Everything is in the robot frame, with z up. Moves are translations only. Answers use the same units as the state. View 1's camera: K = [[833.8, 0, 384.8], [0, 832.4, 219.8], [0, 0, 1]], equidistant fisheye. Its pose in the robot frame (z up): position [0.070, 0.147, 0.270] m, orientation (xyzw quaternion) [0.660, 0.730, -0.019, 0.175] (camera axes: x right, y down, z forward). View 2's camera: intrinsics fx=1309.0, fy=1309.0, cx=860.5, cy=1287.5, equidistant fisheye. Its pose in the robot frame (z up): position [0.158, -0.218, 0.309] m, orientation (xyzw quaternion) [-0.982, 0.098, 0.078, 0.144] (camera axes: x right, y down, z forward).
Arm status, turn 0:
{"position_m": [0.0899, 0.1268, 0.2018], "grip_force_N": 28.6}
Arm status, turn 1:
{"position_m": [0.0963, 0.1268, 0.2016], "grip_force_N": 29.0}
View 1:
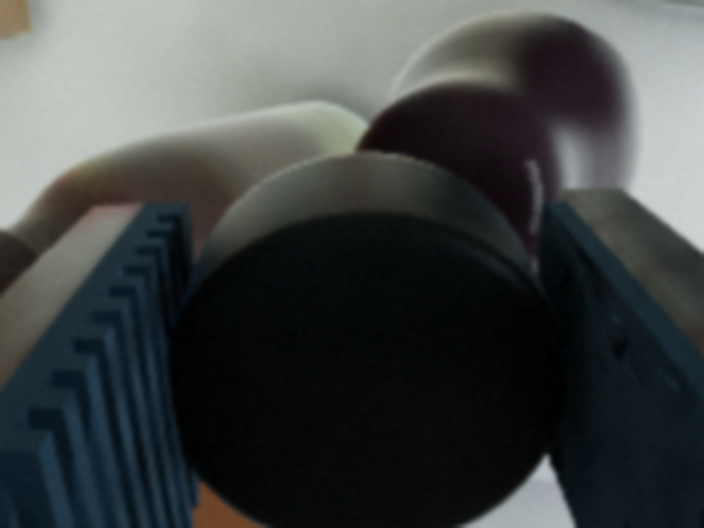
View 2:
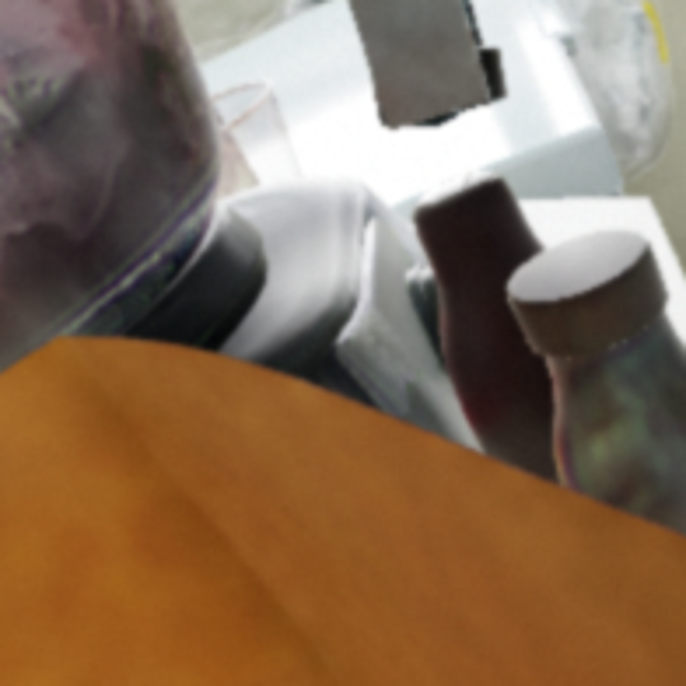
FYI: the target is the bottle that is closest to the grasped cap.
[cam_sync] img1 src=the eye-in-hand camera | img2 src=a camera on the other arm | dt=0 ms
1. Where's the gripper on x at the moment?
0.0963
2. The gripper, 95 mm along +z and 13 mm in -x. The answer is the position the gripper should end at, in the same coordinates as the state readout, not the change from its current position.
[0.0833, 0.1268, 0.2966]
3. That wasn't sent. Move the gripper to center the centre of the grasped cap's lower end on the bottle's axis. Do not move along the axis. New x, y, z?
[0.0897, 0.1286, 0.2016]
